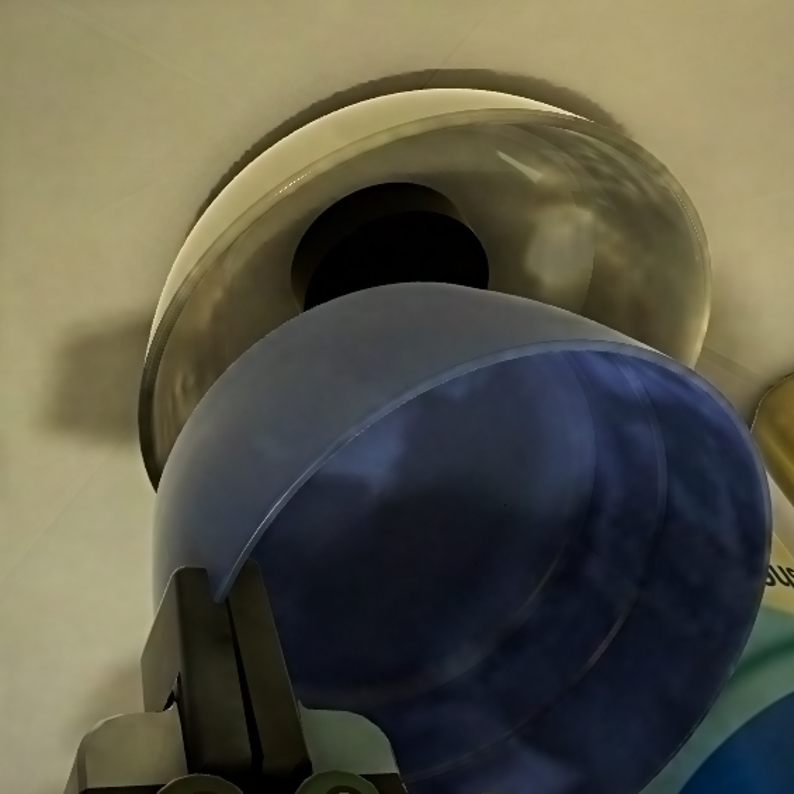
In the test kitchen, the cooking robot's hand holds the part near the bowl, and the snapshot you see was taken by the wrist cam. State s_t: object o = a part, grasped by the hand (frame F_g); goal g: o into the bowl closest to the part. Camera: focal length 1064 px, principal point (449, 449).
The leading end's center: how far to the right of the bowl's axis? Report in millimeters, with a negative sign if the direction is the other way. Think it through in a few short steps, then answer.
Leading end at (388, 507), bowl at (446, 392)
Gap along the axis ≈ 36.8 mm
Pushed straight in, it lands at (337, 390)
Its miss has a component of 97.9 px to the left
Scale that way ≈ 4.37 px/mm
Offset = 97.9 / 4.37 = 22.4 mm
Final answer: -22.4

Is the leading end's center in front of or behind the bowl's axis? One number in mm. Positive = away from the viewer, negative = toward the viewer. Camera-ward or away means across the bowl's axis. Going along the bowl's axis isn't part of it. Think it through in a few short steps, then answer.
Leading end at (388, 507), bowl at (446, 392)
Gap along the axis ≈ 36.8 mm
Pushed straight in, it lands at (337, 390)
Its miss has a component of 49.5 px toward the viewer
Scale that way ≈ 3.08 px/mm
Offset = 49.5 / 3.08 = 16.1 mm
Final answer: -16.1

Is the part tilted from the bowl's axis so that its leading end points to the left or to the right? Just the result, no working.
Left

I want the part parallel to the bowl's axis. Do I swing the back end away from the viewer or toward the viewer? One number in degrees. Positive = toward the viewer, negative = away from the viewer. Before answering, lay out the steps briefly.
If it were straight, the part would be seen about 51° from end-on
It's seen about 37° from end-on
Its back end leans 51 - 37 = 14° toward the viewer, so its leading end points away from the viewer
Final answer: -14
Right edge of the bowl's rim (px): (704, 265)
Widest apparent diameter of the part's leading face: 475 px
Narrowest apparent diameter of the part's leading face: 378 px
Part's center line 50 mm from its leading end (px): (510, 646)
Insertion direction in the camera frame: [-0.35, -0.68, 0.65]
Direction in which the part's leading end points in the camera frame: [-0.44, -0.41, 0.80]
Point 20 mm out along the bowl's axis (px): (477, 449)
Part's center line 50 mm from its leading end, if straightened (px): (479, 717)
